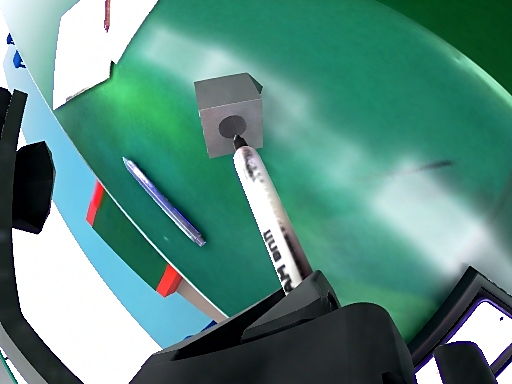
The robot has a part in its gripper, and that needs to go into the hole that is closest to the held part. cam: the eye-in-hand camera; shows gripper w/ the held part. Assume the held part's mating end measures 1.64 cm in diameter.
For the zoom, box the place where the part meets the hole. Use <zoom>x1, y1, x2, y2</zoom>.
<zoom>170, 90, 310, 230</zoom>
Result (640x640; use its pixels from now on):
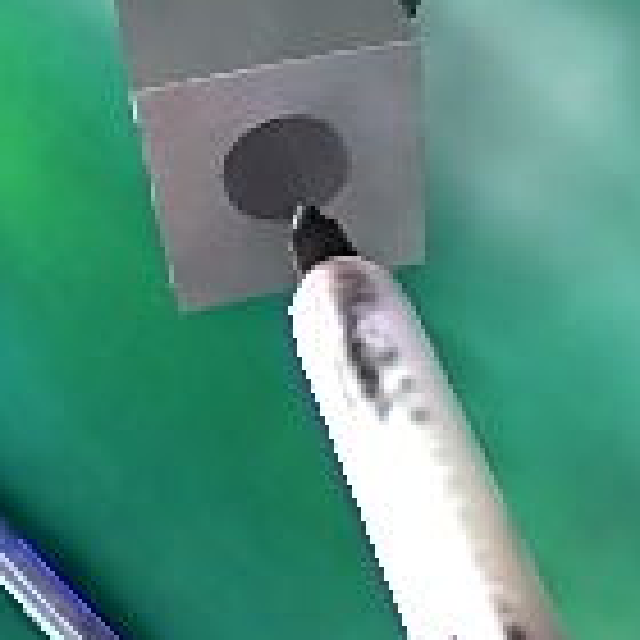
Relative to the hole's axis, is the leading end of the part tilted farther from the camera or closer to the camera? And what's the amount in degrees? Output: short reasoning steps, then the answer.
Leading end at (303, 207)
50 mm back along its center line: (420, 479)
If it were straight, that would be at (390, 466)
The difference has a component of 24.8 px farther from the camera
At about 4.9 px/mm, that's 24.8 / 4.9 = 5.1 mm
Its back end leans asin(5.1 / 50) = 6° that way, so its leading end points closer to the camera
Answer: Closer, 6 deg
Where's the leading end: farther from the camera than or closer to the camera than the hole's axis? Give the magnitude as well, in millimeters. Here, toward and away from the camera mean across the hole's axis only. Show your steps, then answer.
Leading end at (303, 207), hole at (286, 170)
Gap along the axis ≈ 6.6 mm
Pushed straight in, it lands at (294, 181)
Its miss has a component of 12.9 px farther from the camera
Scale that way ≈ 5.17 px/mm
Offset = 12.9 / 5.17 = 2.5 mm
Answer: Farther, 2.5 mm
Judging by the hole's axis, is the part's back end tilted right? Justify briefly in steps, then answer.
Leading end at (303, 207)
50 mm back along its center line: (420, 479)
If it were straight, that would be at (390, 466)
The difference has a component of 25.3 px right
At about 8.3 px/mm, that's 25.3 / 8.3 = 3.0 mm
Its back end leans asin(3.0 / 50) = 3° that way, so its leading end points left
Answer: Yes
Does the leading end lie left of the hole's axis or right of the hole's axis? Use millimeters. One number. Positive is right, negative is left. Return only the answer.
0.6
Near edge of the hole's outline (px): (269, 119)
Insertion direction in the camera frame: [-0.26, -0.76, 0.60]
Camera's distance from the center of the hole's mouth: 17.7 cm
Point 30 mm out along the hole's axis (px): (330, 303)
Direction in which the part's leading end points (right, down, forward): [-0.33, -0.79, 0.51]
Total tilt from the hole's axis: 7 deg
